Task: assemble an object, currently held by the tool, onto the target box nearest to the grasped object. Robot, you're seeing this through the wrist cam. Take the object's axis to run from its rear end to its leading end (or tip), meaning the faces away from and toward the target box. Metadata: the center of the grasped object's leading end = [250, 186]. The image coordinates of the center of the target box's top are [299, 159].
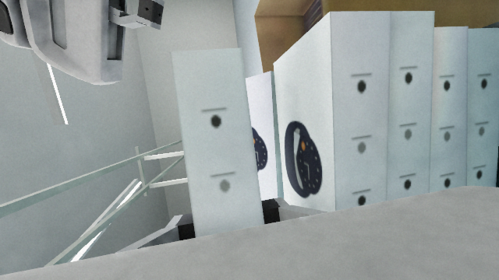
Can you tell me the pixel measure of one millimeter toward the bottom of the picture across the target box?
1.3

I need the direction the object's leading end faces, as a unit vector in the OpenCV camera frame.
[0.98, -0.13, 0.14]

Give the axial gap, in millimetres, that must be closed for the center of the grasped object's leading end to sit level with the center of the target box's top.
39 mm

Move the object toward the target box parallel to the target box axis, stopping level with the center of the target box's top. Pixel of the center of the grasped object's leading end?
[300, 177]

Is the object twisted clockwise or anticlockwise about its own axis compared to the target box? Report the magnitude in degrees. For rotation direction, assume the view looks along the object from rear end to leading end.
8° anticlockwise

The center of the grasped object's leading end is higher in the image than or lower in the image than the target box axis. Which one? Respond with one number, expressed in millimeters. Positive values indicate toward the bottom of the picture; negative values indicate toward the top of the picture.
13

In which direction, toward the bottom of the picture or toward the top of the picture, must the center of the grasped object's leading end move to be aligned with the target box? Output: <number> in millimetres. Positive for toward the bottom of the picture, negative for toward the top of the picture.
-13

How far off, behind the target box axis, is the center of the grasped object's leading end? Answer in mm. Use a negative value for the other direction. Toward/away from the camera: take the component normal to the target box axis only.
5
